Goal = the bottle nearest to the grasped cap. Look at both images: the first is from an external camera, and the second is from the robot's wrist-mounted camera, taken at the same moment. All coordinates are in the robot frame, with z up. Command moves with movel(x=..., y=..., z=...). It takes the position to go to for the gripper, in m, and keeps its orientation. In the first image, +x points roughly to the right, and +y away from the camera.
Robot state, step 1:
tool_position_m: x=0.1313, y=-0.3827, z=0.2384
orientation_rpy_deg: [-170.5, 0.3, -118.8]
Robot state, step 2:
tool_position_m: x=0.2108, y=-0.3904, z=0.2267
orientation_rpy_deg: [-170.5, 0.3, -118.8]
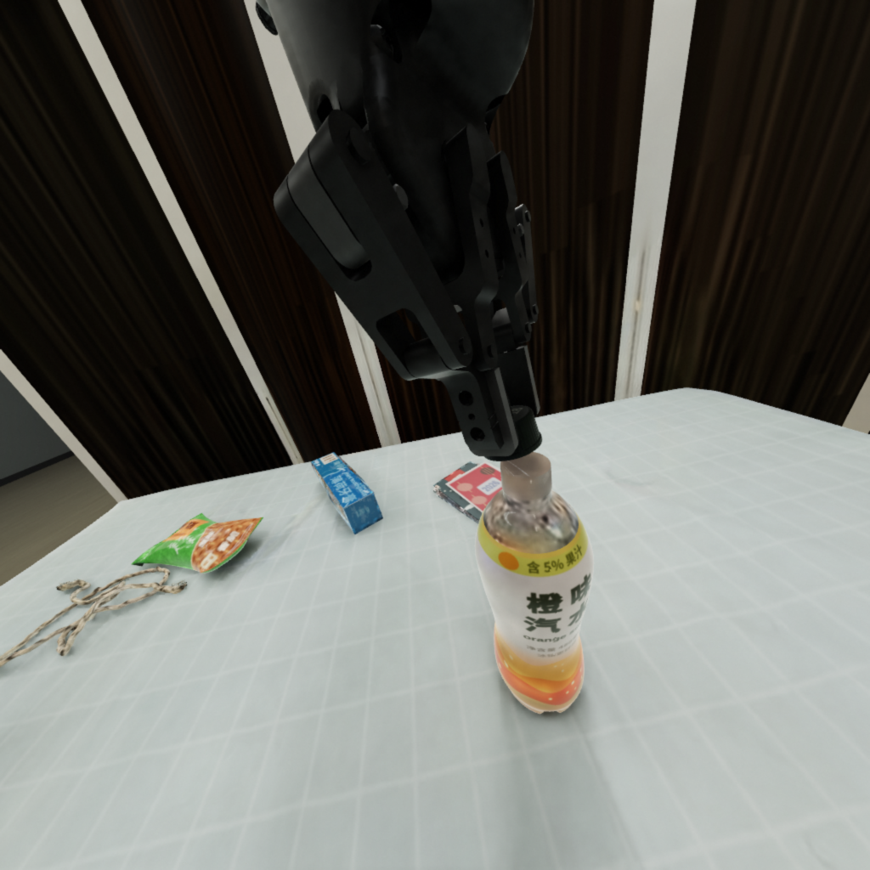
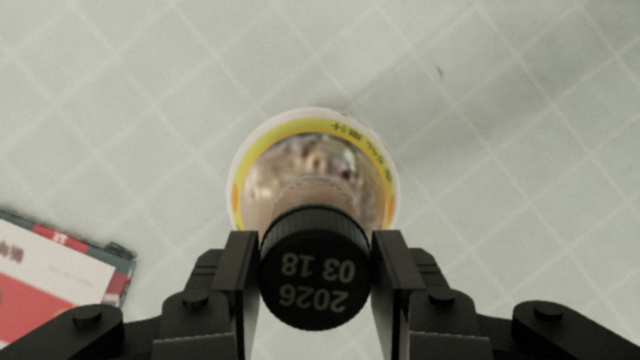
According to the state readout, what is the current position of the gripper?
x=0.2108, y=-0.3904, z=0.2267
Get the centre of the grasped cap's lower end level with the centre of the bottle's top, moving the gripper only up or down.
movel(x=0.2108, y=-0.3904, z=0.2168)
